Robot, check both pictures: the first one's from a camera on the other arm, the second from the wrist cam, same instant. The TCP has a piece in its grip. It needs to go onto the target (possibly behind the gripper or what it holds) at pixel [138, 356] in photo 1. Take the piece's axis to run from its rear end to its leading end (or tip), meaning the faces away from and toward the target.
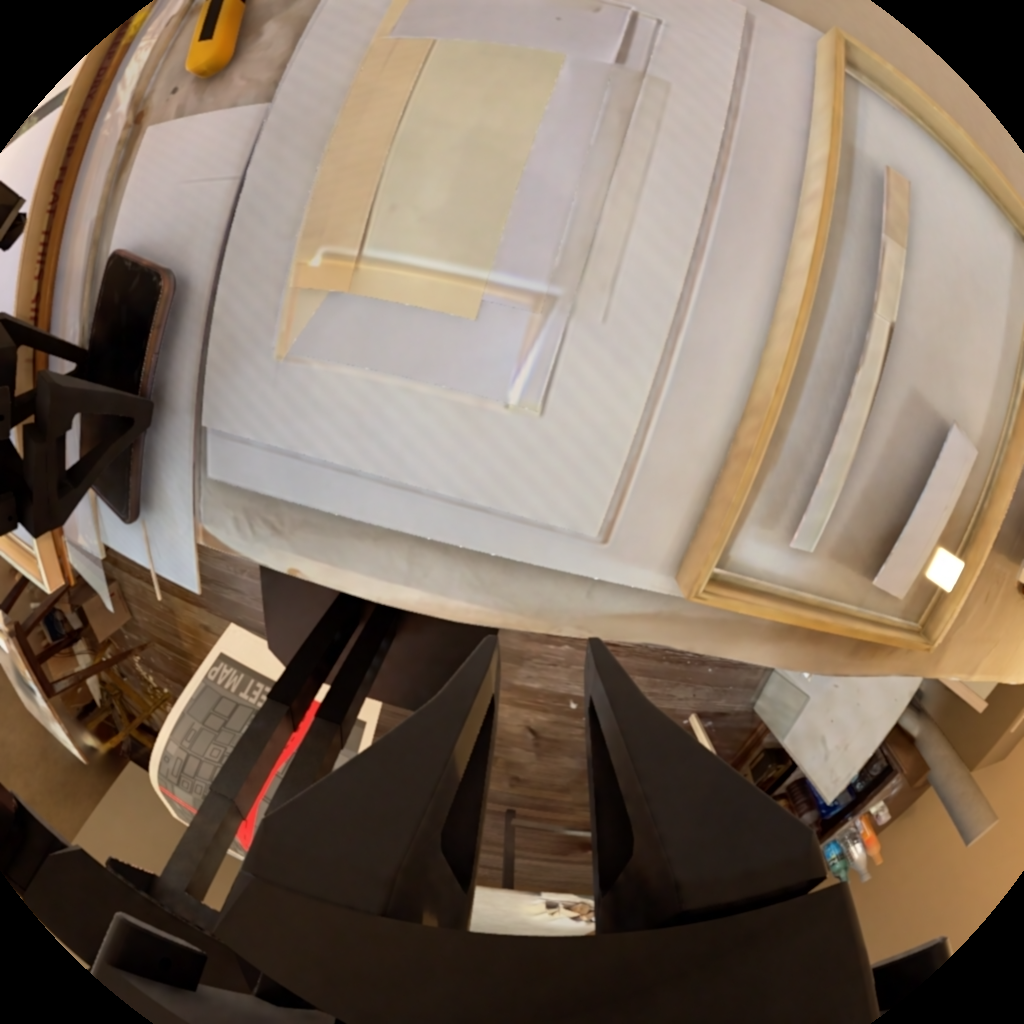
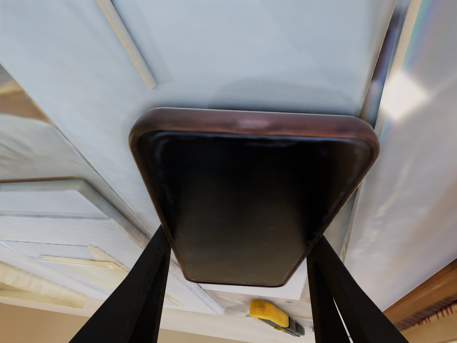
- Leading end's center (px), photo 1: (120, 388)
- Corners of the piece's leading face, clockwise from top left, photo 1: (122, 247), (183, 273), (141, 525), (88, 471)
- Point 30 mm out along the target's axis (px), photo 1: (97, 363)
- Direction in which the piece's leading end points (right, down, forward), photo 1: [0.15, -0.33, 0.93]
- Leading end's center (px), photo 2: (240, 228)
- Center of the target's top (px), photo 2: (229, 235)
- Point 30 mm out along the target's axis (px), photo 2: (220, 287)
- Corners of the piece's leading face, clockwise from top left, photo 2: (128, 103), (383, 114), (282, 276), (188, 270)
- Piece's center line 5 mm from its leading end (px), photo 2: (240, 237)
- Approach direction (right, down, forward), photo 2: [0.15, -0.76, 0.63]
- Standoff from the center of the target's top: 4.9 mm
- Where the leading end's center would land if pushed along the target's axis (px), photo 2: (241, 220)
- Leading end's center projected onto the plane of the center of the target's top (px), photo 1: (126, 387)

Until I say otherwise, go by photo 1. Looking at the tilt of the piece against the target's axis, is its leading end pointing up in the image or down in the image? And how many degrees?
Down, 2 deg

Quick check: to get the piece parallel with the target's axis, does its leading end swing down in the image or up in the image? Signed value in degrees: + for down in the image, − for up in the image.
-2

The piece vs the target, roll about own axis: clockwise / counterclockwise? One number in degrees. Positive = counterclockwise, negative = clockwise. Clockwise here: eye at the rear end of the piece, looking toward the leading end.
-11

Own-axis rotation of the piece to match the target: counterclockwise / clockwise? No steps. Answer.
Counterclockwise

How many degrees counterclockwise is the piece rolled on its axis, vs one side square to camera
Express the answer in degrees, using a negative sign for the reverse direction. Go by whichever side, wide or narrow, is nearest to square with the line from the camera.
-26

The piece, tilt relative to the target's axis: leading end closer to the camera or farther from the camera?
Closer

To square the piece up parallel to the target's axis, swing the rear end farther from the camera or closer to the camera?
Closer

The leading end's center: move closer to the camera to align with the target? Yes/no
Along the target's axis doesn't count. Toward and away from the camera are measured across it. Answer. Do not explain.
Yes

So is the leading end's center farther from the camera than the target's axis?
Yes
